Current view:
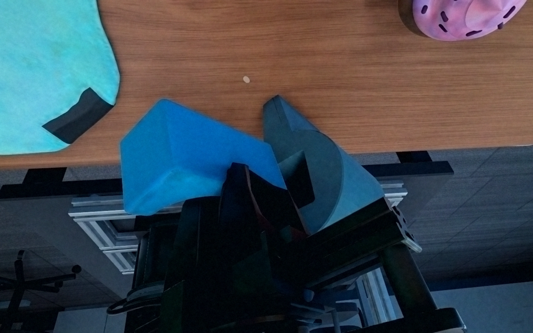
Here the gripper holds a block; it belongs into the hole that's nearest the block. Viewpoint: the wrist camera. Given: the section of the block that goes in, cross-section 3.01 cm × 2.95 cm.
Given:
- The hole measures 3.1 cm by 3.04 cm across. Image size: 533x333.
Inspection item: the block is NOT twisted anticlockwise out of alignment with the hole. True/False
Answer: False
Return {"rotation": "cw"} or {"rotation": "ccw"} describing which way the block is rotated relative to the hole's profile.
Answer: {"rotation": "ccw"}
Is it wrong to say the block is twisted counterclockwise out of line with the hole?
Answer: No
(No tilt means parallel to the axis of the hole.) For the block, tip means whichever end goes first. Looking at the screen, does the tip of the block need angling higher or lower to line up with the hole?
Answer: Lower
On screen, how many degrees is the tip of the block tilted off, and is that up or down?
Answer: 6.8°, up
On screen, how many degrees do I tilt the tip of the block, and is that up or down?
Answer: 6.8°, down
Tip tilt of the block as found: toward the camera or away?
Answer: As found, the tip is tilted 8.9° away from the camera.
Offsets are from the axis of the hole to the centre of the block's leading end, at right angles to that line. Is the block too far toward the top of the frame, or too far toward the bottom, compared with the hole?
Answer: Too far toward the bottom
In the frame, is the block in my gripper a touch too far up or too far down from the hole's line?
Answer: down
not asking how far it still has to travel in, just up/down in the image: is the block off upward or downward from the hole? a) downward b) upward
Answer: a
